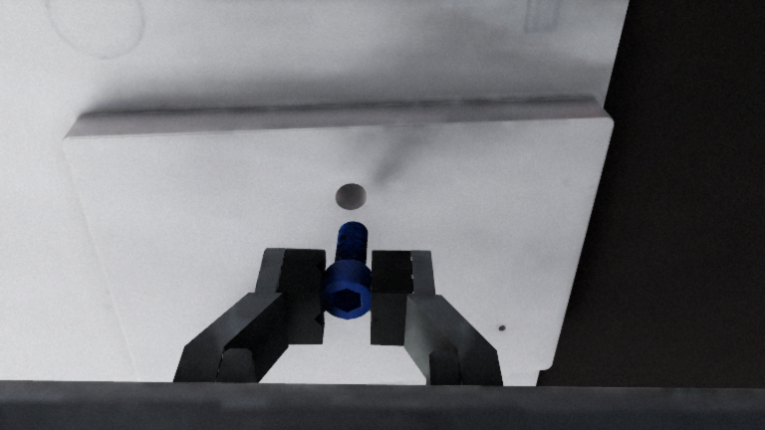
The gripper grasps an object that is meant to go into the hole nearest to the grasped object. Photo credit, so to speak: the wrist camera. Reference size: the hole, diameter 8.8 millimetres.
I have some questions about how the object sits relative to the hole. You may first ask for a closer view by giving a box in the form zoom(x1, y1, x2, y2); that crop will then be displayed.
zoom(240, 170, 430, 360)
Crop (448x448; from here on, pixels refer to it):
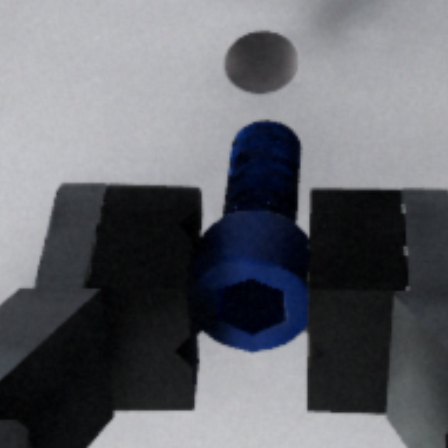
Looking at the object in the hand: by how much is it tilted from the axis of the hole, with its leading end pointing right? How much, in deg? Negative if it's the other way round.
+7
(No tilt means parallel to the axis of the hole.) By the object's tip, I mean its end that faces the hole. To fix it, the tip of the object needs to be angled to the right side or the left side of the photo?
It needs to be angled to the left side.
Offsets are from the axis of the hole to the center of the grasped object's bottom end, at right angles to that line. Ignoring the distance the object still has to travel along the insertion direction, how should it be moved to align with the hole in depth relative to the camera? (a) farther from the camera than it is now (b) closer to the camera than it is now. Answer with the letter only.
b
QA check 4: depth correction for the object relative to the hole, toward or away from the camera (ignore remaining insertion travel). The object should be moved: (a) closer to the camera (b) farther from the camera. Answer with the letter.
a
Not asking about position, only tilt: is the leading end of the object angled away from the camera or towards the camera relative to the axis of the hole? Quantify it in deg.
away, 2 deg
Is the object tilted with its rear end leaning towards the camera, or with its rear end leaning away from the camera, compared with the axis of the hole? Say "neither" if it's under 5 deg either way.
neither
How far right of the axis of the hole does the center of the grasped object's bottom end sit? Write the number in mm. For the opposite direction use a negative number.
-0.7
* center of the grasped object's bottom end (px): (266, 146)
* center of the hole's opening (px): (262, 63)
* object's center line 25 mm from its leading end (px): (253, 285)
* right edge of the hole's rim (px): (298, 59)
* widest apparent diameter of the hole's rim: 73 px
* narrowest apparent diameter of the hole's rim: 60 px
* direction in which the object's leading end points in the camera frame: [0.01, -0.55, 0.83]
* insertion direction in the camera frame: [-0.11, -0.57, 0.82]
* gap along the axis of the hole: 12.0 mm
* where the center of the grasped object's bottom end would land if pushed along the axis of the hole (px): (259, 89)
